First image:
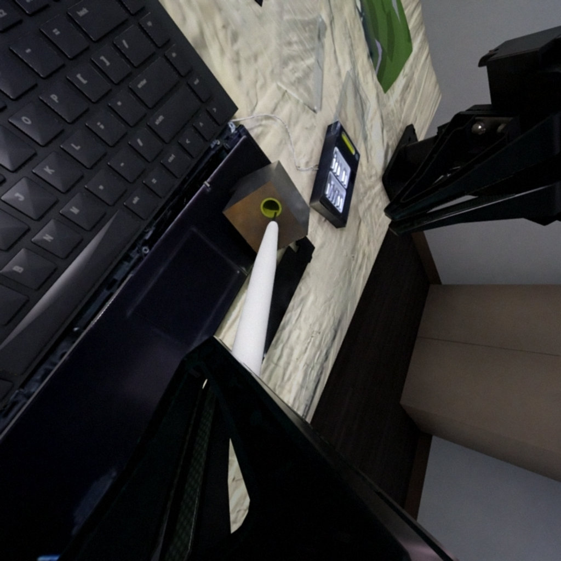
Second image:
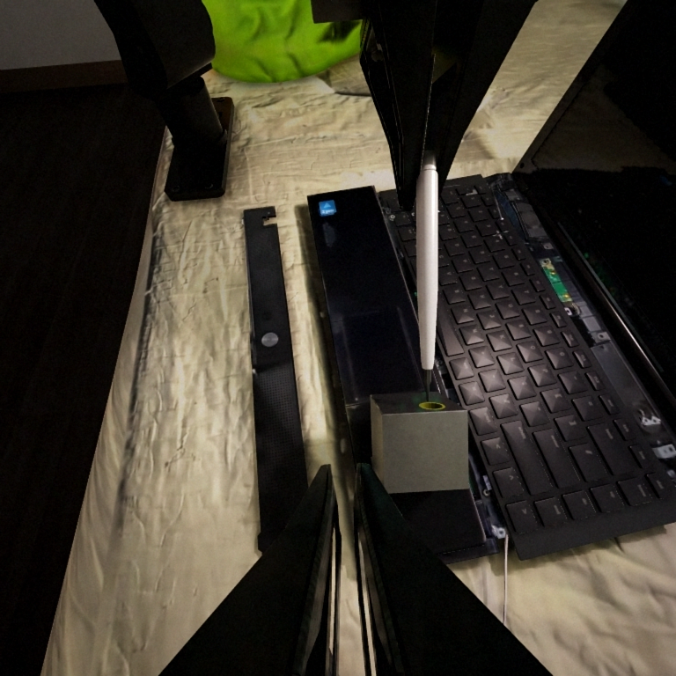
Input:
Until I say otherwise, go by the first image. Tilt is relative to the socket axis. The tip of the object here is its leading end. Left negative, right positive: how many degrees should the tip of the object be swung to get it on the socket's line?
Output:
2°

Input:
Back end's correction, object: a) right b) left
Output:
b

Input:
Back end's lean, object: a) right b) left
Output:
a

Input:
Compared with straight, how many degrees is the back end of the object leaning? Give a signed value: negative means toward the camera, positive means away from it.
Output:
-3°

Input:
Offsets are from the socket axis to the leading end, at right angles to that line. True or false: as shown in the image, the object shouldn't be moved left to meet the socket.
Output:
False
